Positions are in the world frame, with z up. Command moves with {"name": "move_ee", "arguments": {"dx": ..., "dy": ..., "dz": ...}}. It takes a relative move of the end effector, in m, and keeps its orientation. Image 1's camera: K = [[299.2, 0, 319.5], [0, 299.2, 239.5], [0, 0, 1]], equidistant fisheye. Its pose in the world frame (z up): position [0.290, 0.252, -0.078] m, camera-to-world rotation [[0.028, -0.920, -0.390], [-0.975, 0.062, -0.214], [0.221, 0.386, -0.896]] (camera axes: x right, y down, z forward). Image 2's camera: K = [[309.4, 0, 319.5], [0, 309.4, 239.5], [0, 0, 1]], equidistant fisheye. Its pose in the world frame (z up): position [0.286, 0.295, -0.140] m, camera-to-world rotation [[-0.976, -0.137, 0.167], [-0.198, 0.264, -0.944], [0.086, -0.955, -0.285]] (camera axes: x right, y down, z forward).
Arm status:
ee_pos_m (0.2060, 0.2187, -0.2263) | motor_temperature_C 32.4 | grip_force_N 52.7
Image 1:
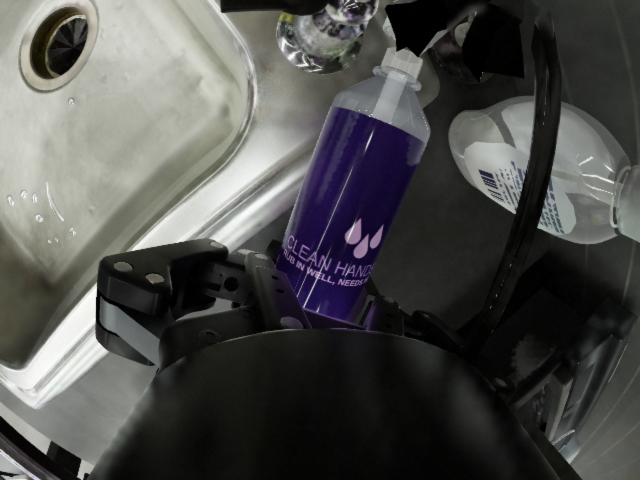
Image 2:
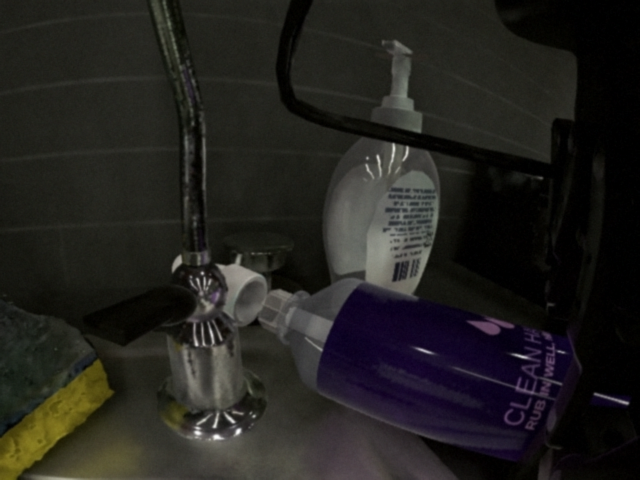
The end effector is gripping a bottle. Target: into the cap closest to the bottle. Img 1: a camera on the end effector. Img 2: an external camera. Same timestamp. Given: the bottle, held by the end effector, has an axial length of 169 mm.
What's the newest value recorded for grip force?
52.7 N
